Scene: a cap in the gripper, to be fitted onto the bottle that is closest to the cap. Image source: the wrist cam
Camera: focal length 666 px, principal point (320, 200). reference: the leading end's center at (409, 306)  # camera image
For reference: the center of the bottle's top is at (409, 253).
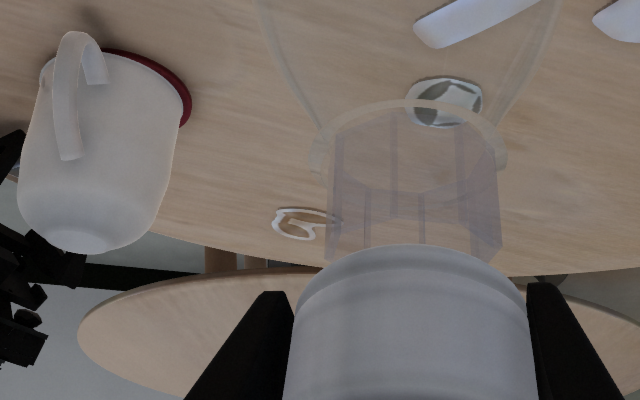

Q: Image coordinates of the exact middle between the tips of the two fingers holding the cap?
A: (406, 312)

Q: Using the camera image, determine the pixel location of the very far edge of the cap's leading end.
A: (410, 362)

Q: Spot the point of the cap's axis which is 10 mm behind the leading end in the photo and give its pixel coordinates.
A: (409, 369)

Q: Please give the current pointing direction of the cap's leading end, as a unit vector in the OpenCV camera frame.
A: [0.09, -0.73, 0.68]

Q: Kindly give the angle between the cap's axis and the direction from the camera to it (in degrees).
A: 56°

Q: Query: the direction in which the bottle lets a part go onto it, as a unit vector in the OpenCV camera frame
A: [0.05, -0.89, 0.46]

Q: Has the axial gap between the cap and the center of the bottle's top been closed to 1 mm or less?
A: No

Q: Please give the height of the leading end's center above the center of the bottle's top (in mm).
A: 9.1 mm

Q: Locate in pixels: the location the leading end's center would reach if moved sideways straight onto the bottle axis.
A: (410, 310)

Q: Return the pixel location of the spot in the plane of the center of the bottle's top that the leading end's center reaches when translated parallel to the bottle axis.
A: (409, 248)

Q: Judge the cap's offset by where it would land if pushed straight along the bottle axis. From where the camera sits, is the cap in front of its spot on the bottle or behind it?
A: in front

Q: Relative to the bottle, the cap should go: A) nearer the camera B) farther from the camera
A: B

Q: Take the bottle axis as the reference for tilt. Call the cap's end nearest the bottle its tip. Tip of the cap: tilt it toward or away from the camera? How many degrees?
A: Toward, 16°

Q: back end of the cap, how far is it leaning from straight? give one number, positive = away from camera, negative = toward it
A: -16°
